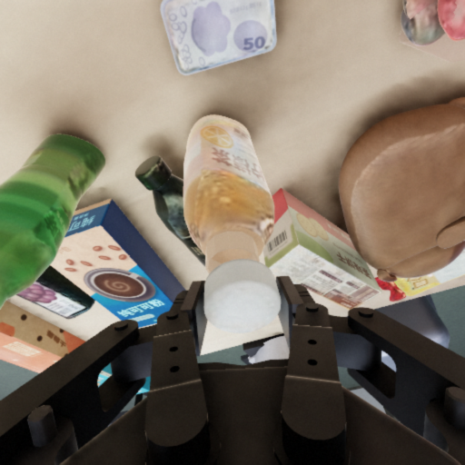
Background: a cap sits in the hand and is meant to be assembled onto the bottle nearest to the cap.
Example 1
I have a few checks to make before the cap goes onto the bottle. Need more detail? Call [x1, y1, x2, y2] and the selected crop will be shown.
[160, 180, 310, 330]
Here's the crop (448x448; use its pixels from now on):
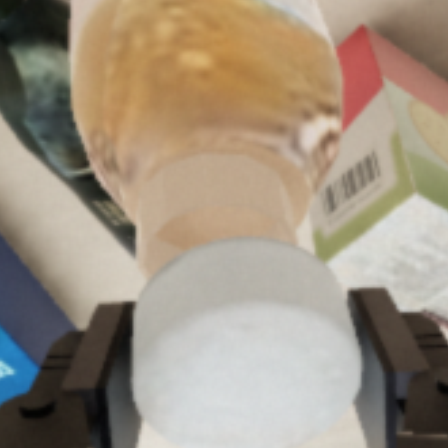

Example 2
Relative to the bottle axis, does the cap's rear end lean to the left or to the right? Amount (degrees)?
right, 1°

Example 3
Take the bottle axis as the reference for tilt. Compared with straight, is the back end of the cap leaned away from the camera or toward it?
Toward the camera

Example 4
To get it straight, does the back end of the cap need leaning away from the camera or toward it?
Away from the camera

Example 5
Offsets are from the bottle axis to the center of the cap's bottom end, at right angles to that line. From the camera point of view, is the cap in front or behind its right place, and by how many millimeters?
In front, 6.3 mm

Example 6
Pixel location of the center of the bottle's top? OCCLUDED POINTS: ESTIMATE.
(217, 256)

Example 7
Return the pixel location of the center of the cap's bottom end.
(239, 317)

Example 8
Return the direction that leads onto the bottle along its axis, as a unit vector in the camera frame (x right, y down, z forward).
[-0.07, -0.69, 0.72]

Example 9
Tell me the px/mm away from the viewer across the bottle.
3.1

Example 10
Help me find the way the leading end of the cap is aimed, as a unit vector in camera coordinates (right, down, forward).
[-0.07, -0.55, 0.83]

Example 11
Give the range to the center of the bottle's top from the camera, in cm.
17.3 cm

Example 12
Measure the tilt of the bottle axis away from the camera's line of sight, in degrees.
51°

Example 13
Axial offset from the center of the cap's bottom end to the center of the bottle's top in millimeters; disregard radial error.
19.7 mm

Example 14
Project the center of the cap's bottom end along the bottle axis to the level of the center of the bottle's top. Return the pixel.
(230, 235)

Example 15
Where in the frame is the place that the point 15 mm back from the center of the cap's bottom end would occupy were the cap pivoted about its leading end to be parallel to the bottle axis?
(247, 390)

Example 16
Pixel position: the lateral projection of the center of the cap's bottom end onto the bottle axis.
(225, 338)
